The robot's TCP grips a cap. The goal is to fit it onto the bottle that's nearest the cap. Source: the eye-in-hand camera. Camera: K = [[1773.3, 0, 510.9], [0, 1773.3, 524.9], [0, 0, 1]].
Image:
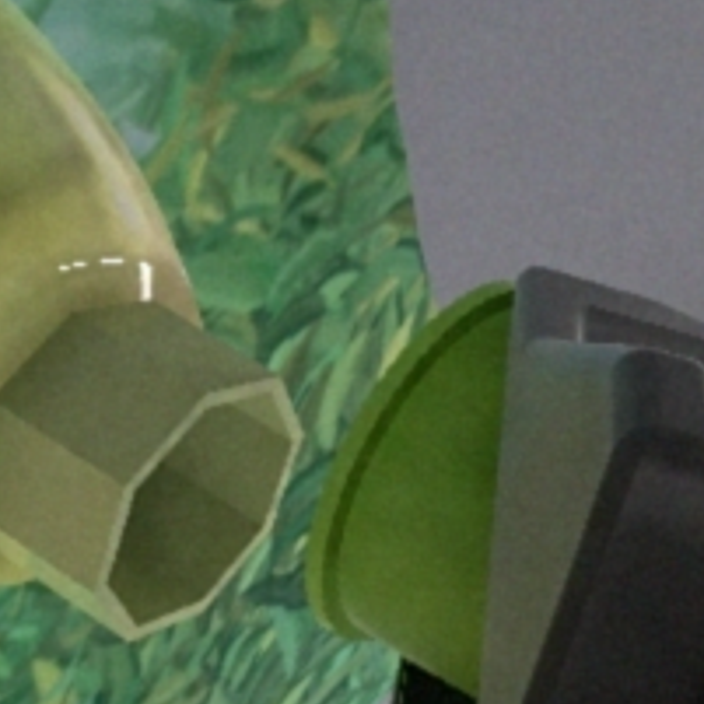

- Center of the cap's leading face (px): (432, 460)
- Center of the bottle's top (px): (204, 510)
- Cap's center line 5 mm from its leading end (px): (481, 488)
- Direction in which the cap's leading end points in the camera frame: [-0.81, -0.47, 0.34]
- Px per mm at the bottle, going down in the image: 11.4
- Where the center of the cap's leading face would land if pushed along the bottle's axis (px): (272, 364)
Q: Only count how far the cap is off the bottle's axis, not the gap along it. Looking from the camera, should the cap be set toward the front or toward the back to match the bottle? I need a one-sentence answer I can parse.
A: It should be set toward the back.
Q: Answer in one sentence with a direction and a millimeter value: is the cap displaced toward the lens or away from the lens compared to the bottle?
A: It is displaced 4 mm toward the lens.
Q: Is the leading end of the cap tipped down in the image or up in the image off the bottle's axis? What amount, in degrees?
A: Down, 1.2°
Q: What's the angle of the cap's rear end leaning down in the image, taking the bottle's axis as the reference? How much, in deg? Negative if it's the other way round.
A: -1.2
